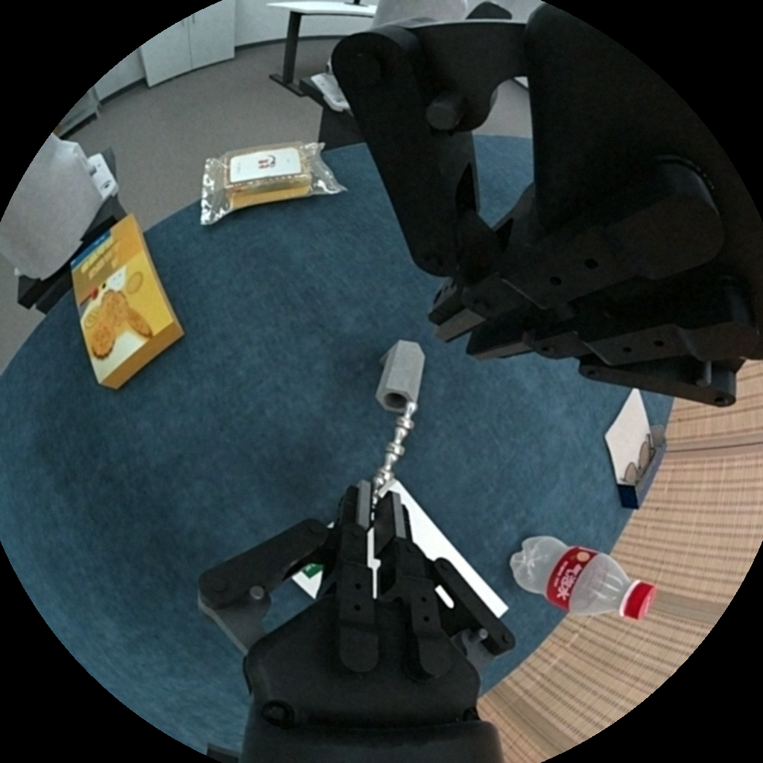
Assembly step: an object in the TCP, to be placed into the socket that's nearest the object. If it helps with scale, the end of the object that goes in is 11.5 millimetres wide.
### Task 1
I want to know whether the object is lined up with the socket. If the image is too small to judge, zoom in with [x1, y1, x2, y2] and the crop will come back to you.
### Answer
[360, 380, 470, 490]
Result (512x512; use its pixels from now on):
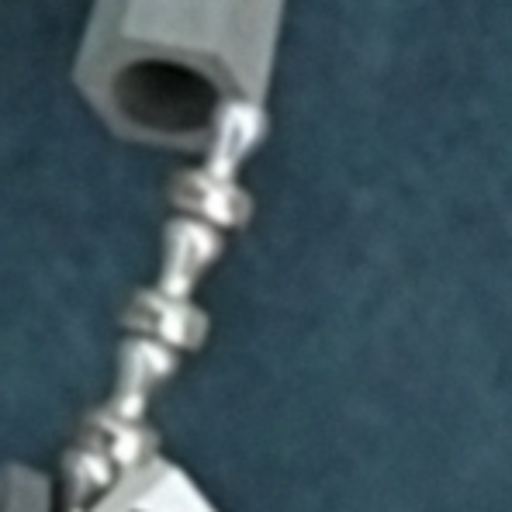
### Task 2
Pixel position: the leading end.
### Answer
(245, 104)
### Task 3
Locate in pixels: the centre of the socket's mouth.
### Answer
(165, 97)
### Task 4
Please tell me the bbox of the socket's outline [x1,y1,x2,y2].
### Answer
[110, 59, 222, 133]
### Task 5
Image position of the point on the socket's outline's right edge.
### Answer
(222, 110)
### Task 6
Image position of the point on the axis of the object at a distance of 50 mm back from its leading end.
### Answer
(100, 467)
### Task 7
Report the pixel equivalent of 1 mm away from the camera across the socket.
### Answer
4.6
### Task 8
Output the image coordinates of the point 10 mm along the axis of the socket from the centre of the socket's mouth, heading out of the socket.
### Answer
(150, 156)
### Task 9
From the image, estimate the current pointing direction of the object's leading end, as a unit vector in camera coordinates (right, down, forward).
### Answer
[0.38, -0.89, 0.25]
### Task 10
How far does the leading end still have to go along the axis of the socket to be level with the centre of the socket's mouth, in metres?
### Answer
0.002 m
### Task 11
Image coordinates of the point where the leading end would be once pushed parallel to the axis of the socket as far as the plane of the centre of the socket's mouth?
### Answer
(247, 90)
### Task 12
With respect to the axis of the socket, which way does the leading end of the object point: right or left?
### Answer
right
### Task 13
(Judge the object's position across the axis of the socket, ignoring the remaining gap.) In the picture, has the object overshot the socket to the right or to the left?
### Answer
It has overshot to the right.
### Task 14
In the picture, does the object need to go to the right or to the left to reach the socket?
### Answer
It needs to go to the left.
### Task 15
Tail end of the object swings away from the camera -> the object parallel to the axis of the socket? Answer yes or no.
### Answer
no
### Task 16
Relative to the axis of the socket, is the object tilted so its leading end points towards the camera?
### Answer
yes
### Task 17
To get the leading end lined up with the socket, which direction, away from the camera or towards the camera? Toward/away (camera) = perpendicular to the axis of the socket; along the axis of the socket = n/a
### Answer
away
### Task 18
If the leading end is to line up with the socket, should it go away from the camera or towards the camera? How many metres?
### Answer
away, 0.005 m
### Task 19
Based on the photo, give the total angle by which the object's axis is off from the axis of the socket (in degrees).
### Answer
27°
